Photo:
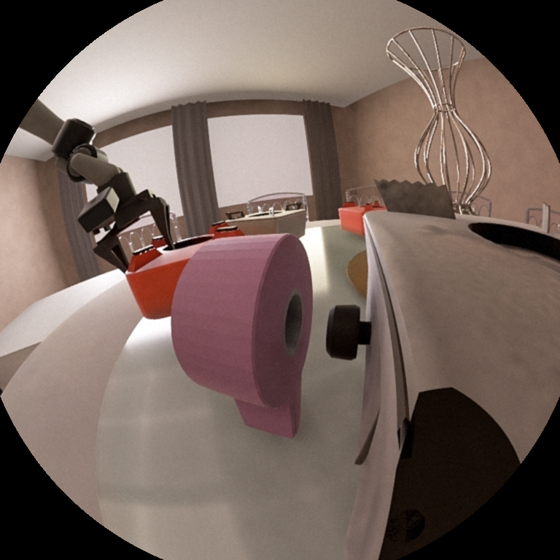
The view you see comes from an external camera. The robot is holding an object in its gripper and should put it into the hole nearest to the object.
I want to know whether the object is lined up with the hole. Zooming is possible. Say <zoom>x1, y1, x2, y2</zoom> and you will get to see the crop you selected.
<zoom>230, 170, 520, 460</zoom>
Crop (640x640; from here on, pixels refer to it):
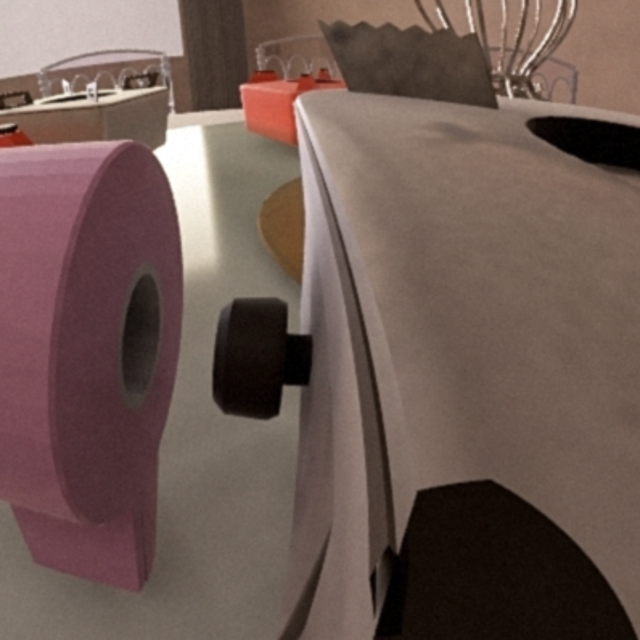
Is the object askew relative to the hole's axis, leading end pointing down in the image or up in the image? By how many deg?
1° down
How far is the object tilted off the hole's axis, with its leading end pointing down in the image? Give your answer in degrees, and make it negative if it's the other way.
1
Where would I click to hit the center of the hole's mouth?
(143, 336)
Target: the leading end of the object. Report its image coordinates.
(219, 355)
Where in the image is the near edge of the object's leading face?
(212, 355)
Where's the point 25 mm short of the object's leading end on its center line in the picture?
(365, 362)
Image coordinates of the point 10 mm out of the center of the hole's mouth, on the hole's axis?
(199, 341)
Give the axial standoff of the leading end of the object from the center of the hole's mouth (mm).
13.5
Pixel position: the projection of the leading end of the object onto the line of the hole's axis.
(220, 343)
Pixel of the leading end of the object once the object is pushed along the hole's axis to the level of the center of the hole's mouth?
(143, 348)
